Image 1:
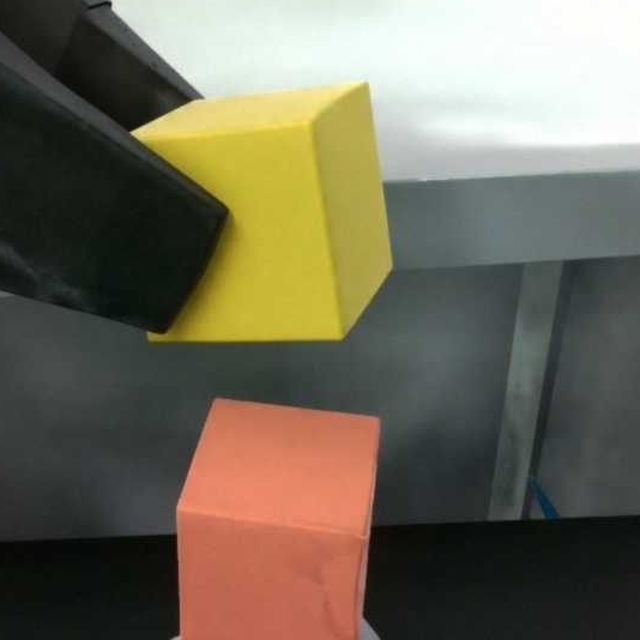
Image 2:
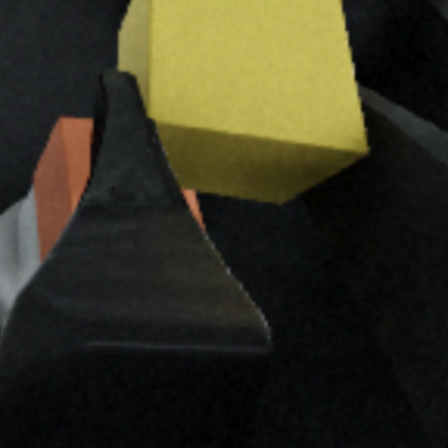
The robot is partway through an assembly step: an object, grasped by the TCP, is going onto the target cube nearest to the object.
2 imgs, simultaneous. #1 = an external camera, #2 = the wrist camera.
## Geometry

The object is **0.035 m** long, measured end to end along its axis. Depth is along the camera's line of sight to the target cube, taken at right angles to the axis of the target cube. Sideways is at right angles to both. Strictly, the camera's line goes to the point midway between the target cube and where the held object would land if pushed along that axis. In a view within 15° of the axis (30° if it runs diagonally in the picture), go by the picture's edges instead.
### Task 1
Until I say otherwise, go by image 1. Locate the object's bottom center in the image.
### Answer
x=276, y=304

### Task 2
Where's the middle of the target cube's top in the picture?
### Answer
x=284, y=458

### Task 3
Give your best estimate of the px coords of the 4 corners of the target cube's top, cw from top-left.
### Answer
x=213, y=395, x=381, y=415, x=369, y=534, x=174, y=508

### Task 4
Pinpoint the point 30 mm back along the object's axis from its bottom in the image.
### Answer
x=249, y=136

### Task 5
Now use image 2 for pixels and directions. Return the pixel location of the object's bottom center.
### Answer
x=193, y=111

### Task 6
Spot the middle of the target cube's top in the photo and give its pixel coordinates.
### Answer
x=130, y=178

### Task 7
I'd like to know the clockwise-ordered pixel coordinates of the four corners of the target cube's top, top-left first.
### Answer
x=58, y=114, x=176, y=122, x=212, y=250, x=75, y=246

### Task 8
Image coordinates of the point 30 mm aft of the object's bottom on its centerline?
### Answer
x=239, y=51

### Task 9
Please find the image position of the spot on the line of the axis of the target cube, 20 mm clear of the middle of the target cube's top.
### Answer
x=157, y=139

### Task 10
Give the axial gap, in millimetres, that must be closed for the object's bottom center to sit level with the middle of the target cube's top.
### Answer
35.7 mm

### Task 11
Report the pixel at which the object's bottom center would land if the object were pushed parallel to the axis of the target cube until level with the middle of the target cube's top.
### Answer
x=139, y=186

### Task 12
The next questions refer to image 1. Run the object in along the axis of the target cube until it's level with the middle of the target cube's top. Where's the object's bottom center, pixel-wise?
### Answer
x=271, y=464

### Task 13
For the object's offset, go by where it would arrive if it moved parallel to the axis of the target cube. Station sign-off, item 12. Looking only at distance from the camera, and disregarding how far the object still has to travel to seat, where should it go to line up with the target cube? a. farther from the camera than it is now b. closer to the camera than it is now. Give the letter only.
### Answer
a

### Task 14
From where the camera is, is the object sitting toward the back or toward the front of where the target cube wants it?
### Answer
front

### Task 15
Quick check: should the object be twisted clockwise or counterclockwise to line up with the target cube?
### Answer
counterclockwise

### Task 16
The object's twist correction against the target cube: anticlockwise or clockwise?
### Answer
The twist correction is anticlockwise.

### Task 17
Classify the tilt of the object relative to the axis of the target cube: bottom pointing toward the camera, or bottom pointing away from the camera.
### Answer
toward

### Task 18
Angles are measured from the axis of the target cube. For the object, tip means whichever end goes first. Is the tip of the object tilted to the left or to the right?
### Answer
The tip is tilted to the right.

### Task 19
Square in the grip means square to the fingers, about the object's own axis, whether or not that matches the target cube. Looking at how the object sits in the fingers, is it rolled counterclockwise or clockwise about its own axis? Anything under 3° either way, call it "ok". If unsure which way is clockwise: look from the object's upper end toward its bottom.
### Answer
clockwise

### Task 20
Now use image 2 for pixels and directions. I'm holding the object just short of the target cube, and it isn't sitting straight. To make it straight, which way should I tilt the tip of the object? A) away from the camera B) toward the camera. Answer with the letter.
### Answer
B
